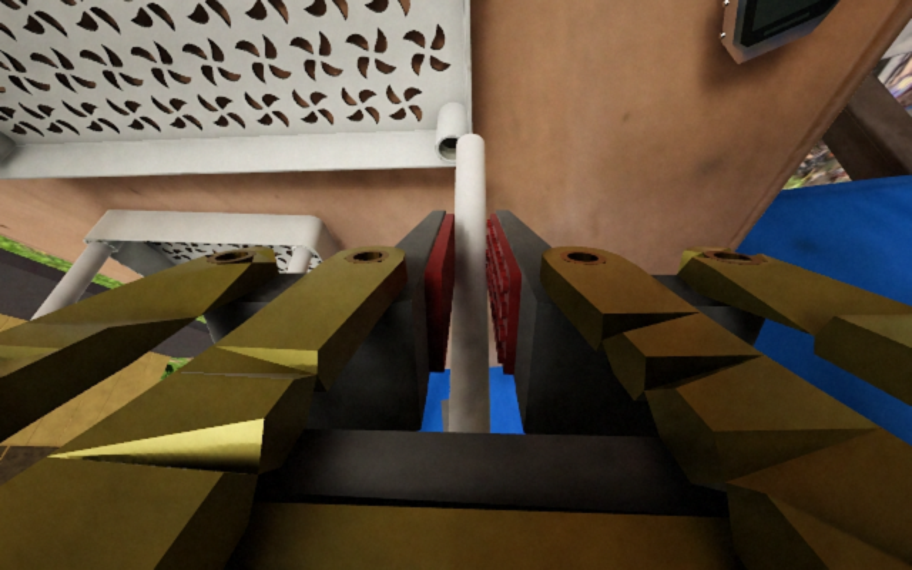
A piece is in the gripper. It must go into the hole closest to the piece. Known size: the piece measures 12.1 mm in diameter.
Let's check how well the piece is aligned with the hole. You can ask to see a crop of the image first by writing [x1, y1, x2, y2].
[400, 70, 580, 250]
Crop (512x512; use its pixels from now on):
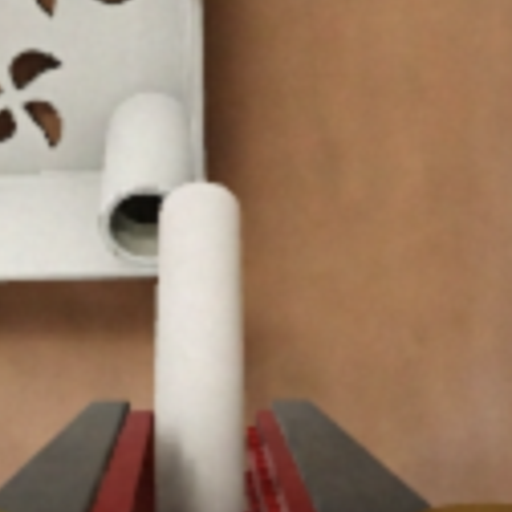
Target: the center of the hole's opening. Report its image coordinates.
(147, 228)
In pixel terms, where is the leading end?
(200, 214)
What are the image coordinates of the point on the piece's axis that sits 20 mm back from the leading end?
(199, 318)
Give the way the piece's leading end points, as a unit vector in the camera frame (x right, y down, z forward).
[0.02, -0.92, 0.39]
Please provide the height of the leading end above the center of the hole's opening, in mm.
8
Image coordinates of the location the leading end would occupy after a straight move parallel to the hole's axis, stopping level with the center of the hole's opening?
(200, 178)
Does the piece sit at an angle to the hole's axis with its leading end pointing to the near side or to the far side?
near side
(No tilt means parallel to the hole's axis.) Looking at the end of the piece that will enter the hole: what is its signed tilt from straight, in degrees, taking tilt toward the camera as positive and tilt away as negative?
6°
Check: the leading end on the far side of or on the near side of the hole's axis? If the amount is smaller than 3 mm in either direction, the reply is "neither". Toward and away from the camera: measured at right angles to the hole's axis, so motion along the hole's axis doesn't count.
near side
